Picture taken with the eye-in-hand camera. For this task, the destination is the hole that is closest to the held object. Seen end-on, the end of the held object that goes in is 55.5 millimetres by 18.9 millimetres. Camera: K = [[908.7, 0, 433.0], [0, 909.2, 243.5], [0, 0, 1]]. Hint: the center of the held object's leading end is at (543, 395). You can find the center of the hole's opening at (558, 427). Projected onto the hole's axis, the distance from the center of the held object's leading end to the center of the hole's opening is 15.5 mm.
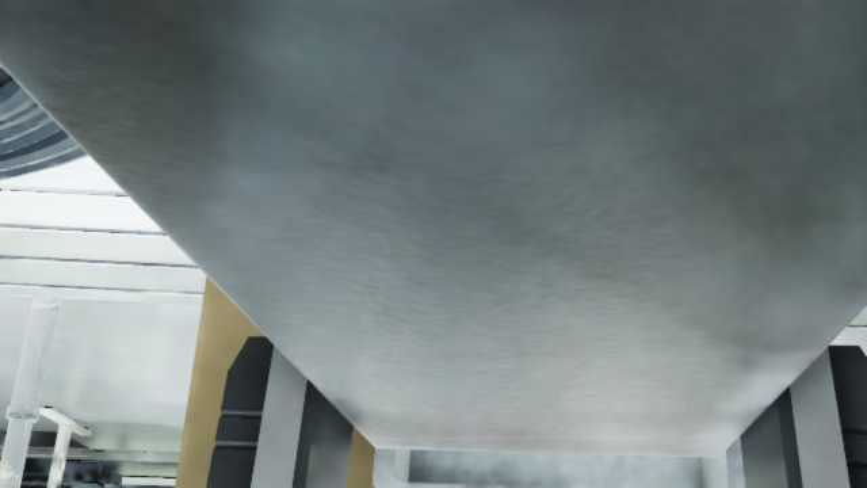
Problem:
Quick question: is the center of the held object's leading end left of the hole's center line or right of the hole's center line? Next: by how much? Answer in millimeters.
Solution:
3 mm left
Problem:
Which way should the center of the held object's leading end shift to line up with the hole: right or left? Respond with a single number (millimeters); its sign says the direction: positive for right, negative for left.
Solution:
3
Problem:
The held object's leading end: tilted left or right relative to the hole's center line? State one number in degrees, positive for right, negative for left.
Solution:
4
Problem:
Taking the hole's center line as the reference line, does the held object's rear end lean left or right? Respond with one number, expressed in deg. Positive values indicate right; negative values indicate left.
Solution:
-4
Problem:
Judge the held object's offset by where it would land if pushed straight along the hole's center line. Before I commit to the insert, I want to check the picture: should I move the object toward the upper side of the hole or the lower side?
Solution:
Move it toward the lower side in the picture.
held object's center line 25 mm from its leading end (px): (536, 351)
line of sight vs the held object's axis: 14 degrees
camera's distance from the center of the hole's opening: 16.5 cm
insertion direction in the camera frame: [0.09, 0.39, 0.92]
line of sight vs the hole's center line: 12 degrees
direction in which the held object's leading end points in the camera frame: [0.15, 0.39, 0.91]
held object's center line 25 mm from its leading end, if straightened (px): (548, 351)
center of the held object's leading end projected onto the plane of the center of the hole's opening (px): (541, 415)
